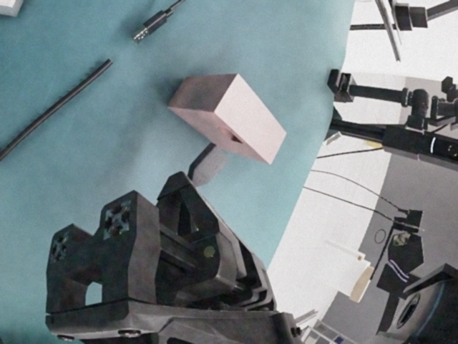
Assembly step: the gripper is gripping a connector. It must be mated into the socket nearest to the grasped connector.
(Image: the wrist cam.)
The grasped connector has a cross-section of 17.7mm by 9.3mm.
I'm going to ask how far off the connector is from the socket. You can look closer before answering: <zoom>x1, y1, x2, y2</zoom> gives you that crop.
<zoom>160, 90, 260, 190</zoom>
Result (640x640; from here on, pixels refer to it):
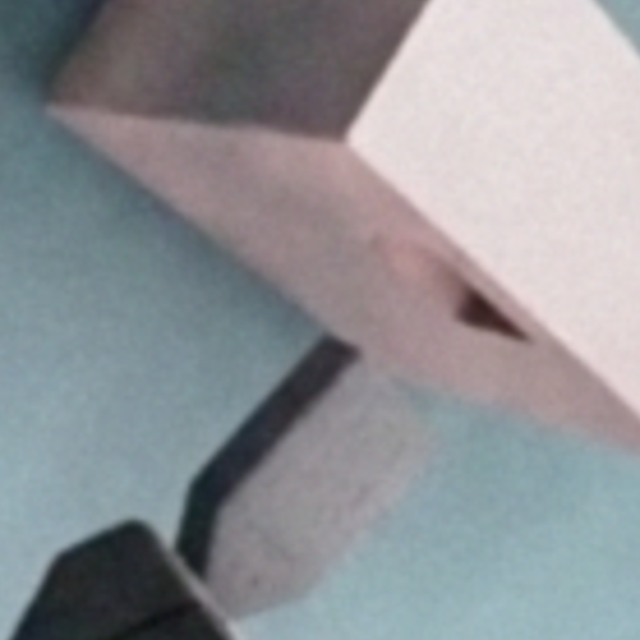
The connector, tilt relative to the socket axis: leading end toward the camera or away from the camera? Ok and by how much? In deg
away, 1°
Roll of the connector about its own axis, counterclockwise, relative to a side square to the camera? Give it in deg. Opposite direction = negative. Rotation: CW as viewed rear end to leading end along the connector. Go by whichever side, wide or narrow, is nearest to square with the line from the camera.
-31
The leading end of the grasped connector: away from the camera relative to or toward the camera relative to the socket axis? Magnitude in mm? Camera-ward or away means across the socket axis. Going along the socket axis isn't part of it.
toward, 3 mm
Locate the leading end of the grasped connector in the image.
(387, 387)
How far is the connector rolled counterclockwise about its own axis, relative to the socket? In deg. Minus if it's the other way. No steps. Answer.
7
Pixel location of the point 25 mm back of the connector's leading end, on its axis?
(236, 554)
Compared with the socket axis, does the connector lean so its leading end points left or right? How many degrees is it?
right, 13°
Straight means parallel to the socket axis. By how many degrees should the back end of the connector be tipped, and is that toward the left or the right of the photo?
13°, toward the right.
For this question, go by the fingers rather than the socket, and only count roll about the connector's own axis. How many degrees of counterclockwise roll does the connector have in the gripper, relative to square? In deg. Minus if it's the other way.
11
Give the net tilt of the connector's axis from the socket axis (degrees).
13°
